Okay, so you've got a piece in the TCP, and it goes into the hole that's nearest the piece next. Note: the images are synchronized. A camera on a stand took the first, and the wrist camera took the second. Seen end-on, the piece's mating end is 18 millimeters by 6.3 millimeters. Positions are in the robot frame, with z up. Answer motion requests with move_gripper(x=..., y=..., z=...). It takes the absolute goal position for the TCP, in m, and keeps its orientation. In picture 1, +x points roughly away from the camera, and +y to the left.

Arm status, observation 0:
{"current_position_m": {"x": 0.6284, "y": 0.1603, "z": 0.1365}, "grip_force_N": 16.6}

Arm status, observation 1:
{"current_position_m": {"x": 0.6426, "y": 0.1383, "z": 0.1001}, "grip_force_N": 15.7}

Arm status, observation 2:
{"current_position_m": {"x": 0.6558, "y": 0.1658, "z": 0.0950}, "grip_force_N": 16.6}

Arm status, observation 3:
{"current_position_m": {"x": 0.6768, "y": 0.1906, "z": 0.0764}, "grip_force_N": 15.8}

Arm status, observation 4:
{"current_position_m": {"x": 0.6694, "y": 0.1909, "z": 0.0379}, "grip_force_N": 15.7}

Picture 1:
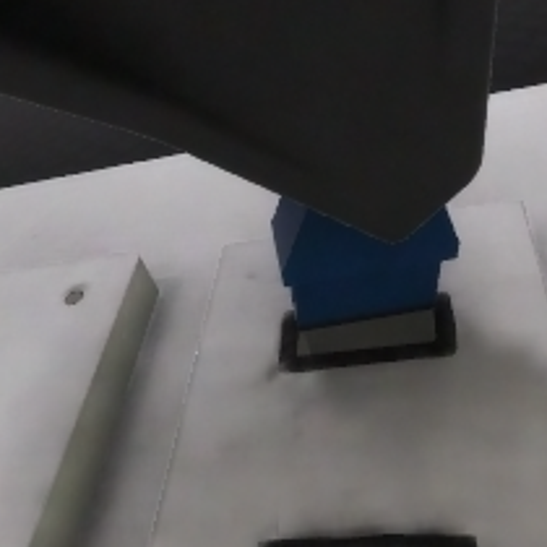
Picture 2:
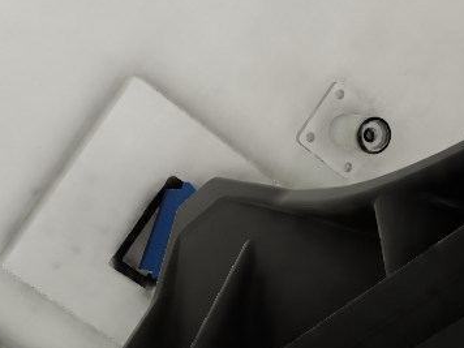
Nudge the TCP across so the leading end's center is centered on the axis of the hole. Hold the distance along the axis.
move_gripper(x=0.6689, y=0.1914, z=0.0379)
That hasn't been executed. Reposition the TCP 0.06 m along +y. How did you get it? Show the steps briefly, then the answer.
Now at {"x": 0.6694, "y": 0.1909, "z": 0.0379}
Move by {"x": 0.0000, "y": 0.0600, "z": 0.0000}
x: 0.6694 + 0.0000 = 0.6694
y: 0.1909 + 0.0600 = 0.2509
z: 0.0379 + 0.0000 = 0.0379
=> move_gripper(x=0.6694, y=0.2509, z=0.0379)
